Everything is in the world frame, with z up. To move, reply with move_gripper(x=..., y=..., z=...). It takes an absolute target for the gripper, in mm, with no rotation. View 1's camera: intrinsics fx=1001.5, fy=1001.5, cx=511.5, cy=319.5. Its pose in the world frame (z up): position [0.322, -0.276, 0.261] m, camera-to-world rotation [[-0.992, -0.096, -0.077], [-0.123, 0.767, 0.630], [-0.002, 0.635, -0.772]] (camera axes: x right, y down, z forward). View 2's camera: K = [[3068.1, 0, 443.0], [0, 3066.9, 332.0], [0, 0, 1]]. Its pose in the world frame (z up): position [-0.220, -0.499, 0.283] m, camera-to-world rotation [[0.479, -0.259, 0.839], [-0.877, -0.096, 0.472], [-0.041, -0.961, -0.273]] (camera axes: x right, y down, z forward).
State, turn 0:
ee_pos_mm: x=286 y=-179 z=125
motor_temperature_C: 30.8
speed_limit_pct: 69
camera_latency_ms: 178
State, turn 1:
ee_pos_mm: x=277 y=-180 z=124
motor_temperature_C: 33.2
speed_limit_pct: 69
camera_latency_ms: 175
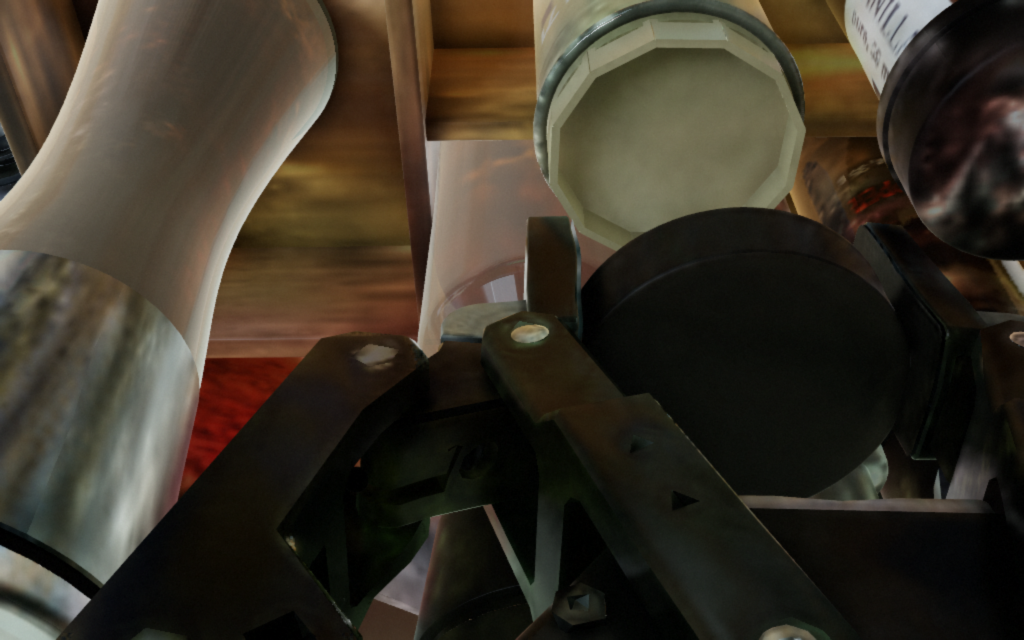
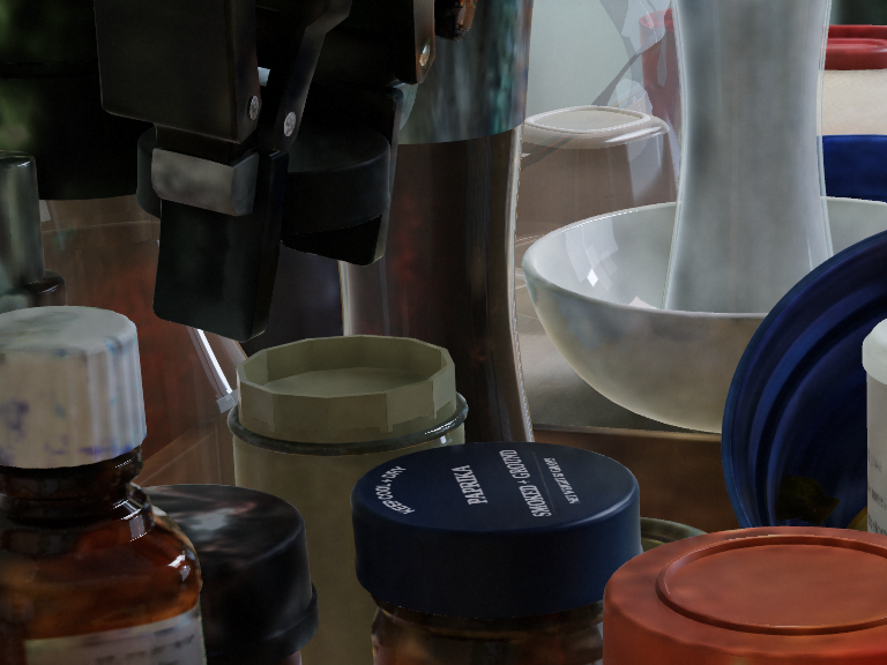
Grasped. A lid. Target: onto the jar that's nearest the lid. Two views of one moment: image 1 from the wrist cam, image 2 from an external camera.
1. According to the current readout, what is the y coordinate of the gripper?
-180 mm
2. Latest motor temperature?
33.2 C
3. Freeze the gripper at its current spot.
move_gripper(x=277, y=-180, z=124)
